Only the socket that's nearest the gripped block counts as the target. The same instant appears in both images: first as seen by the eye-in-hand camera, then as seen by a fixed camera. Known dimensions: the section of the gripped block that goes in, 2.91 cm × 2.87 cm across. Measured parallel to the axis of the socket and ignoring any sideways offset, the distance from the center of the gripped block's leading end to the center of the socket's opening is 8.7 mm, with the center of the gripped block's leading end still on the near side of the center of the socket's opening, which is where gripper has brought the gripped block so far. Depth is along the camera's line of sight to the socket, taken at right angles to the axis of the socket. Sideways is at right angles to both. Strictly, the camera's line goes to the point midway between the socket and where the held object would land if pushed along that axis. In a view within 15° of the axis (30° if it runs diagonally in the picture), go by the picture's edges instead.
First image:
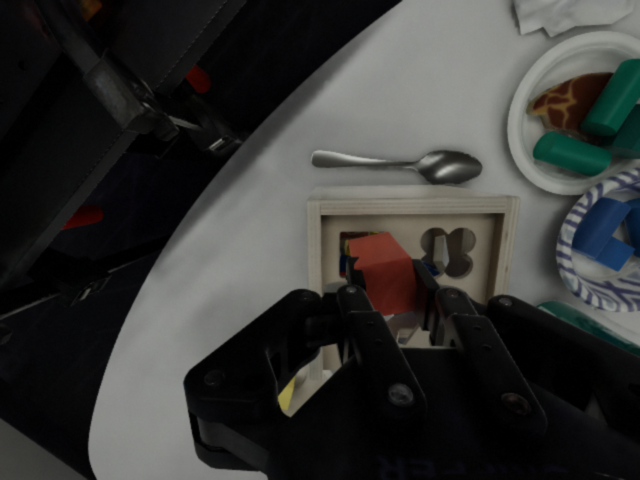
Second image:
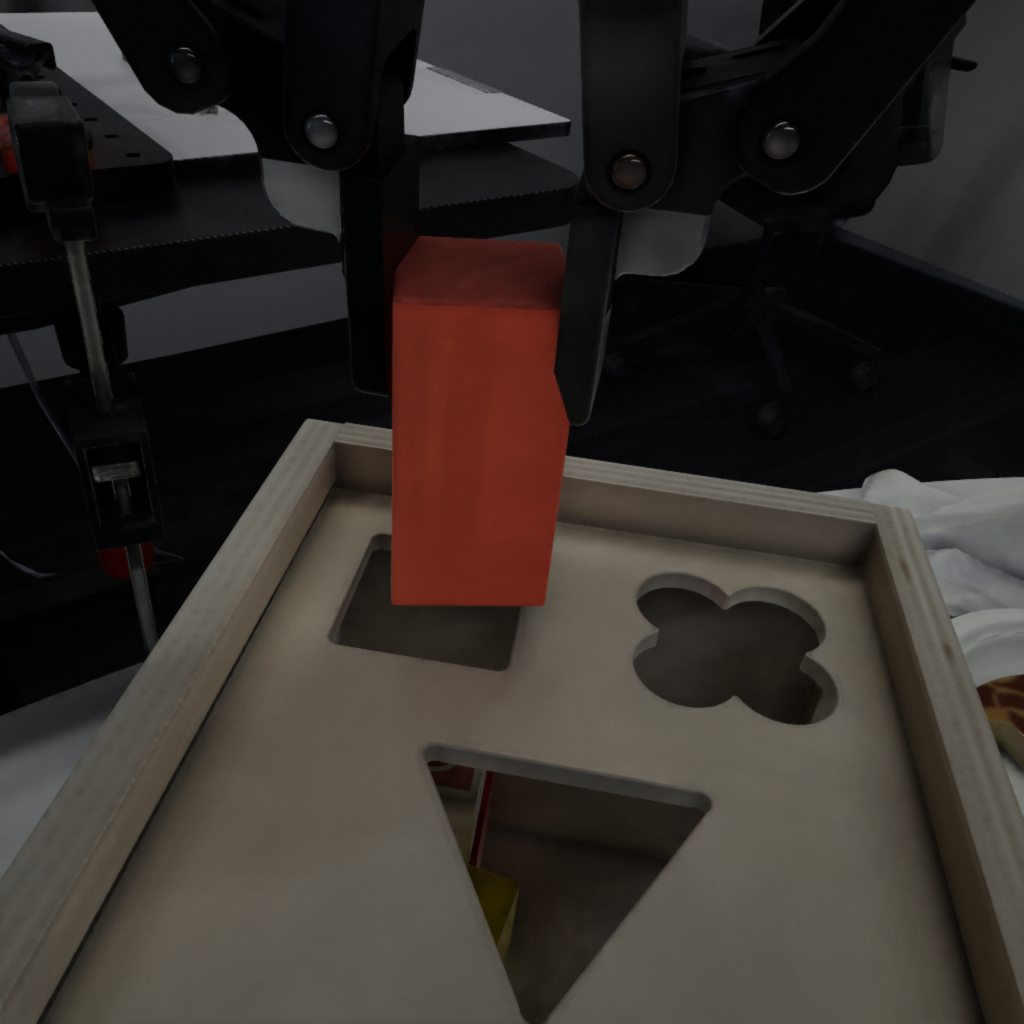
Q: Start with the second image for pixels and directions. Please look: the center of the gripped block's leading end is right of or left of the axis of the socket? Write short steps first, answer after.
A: Leading end at (465, 559), socket at (435, 597)
Gap along the axis ≈ 8.7 mm
Pushed straight in, it lands at (462, 593)
Its miss has a component of 27.2 px right
Scale that way ≈ 4.94 px/mm
Offset = 27.2 / 4.94 = 5.5 mm
=> right
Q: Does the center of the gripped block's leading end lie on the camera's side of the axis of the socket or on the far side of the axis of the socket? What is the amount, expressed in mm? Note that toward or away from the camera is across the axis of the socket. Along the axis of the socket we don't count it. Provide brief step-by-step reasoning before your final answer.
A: The second image: leading end at (465, 559), socket at (435, 597)
The first image: leading end at (372, 255), socket at (363, 255)
Let g be the gap along the axis, d the offset away from the second image's camera, and s the offset to the right in the second image
s ≈ 5.5 mm
In the second image it looks 7.6 mm out along the axis: 0.75 g + 0.66 d - 0.01 s = 7.6
In the first image it looks 2.3 mm out along the axis: 0.3 g - 0.93 d + 0.22 s = 2.3
Solving: g = 8.8 mm, d = 1.7 mm
=> far side, 1.7 mm
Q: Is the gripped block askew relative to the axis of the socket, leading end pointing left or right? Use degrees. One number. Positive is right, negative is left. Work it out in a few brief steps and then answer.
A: Leading end at (465, 559)
50 mm back along its center line: (479, 326)
If it were straight, that would be at (483, 326)
The difference has a component of 4.7 px left
At about 6.0 px/mm, that's 4.7 / 6.0 = 0.8 mm
Its back end leans asin(0.8 / 50) = 1° that way, so its leading end points right
=> 1
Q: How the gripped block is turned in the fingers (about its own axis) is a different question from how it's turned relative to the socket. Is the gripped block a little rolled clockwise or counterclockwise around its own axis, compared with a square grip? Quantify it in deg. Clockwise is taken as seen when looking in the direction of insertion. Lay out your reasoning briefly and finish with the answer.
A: Across its leading end, its midline runs from (392, 559) to (537, 560)
Square in the fingers, that would run from (395, 548) to (536, 571)
So it's rolled about 15° counterclockwise
=> counterclockwise, 15°
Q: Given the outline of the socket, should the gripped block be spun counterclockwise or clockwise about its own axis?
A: clockwise
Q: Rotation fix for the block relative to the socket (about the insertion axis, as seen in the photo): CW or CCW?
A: CW
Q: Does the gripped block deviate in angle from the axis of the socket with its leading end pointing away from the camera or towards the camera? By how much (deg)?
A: 0°
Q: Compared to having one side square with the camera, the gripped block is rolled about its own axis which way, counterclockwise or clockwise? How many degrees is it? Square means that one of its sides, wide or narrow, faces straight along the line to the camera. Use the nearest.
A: counterclockwise, 5°
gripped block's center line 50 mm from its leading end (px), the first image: (384, 281)
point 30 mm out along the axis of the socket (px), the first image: (368, 268)
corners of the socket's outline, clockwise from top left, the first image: (339, 231), (388, 231), (386, 277), (339, 277)
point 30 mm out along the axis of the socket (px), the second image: (442, 473)
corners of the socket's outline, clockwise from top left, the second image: (373, 532), (531, 558), (507, 672), (325, 641)
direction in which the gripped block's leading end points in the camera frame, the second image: [-0.07, 0.81, 0.58]
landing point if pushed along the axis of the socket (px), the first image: (370, 251)
